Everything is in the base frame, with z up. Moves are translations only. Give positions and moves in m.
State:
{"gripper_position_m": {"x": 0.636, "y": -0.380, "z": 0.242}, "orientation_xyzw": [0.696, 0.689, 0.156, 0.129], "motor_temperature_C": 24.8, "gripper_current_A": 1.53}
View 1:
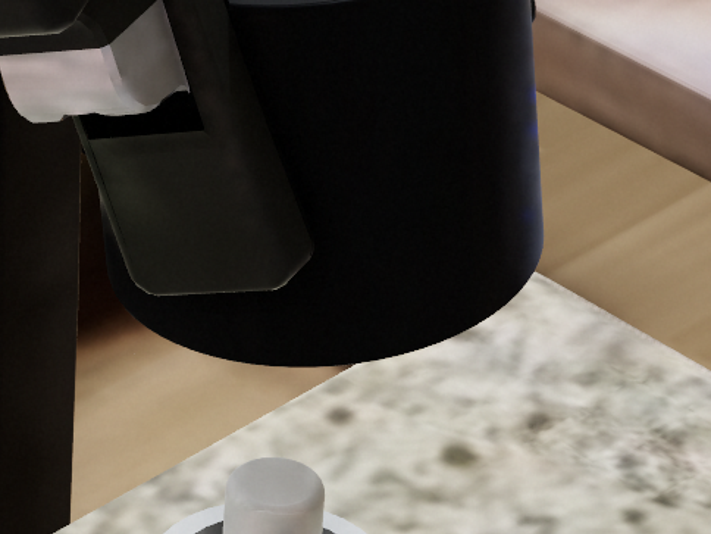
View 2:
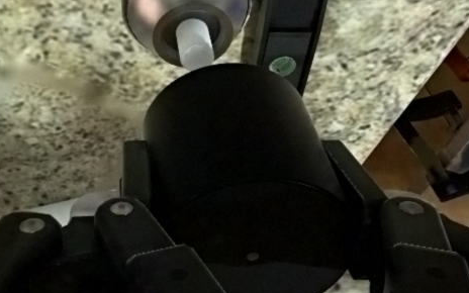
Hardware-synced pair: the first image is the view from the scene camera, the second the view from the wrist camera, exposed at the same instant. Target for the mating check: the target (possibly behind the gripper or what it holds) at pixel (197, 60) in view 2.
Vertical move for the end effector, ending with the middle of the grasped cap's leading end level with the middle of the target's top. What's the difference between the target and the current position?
{"x": 0.000, "y": 0.000, "z": -0.032}
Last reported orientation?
[0.696, 0.689, 0.156, 0.129]
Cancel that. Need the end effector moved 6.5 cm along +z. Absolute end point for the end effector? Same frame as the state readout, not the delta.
{"x": 0.636, "y": -0.380, "z": 0.307}
